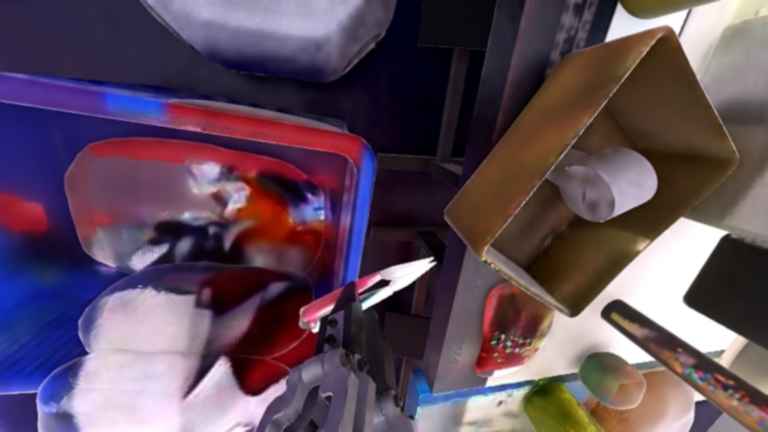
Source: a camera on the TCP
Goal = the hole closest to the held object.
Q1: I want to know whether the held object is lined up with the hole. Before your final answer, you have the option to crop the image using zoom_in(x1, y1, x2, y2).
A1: zoom_in(340, 70, 680, 410)
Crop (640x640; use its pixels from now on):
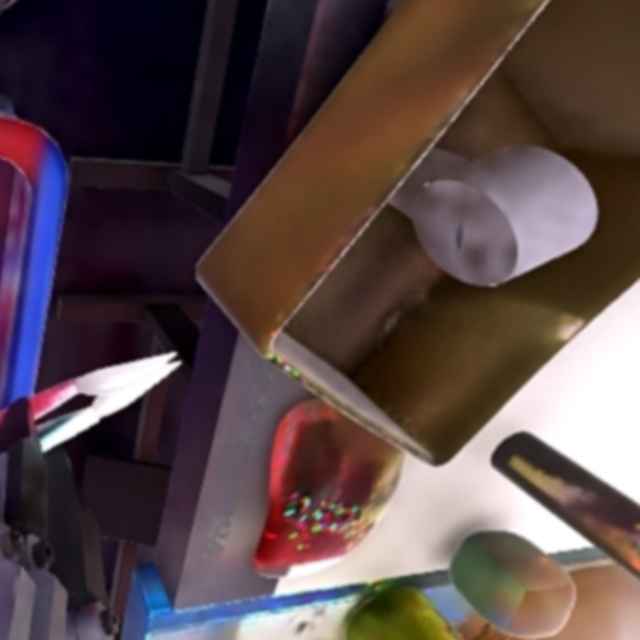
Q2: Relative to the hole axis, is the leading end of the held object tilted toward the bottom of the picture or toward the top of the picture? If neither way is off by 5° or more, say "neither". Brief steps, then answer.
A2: Leading end at [178, 357]
50 mm back along its center line: [53, 418]
If it were straight, that would be at [46, 419]
The difference has a component of 1.0 px toward the bottom of the picture
At about 2.93 px/mm, that's 1.0 / 2.93 = 0.3 mm
Its rear end leans asin(0.3 / 50) = 0° that way
Answer: neither
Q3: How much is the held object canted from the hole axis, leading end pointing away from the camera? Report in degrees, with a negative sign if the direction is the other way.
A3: -10
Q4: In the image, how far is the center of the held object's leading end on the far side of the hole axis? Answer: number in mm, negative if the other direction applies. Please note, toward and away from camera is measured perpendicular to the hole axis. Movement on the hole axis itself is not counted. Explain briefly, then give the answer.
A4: Leading end at [178, 357], hole at [459, 233]
Gap along the axis ≈ 105.3 mm
Pushed straight in, it lands at [450, 229]
Its miss has a component of 5.3 px further from the camera
Scale that way ≈ 2.13 px/mm
Offset = 5.3 / 2.13 = 2.5 mm
Answer: 2.5
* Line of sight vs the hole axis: 53°
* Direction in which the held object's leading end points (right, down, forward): [0.87, -0.46, -0.15]
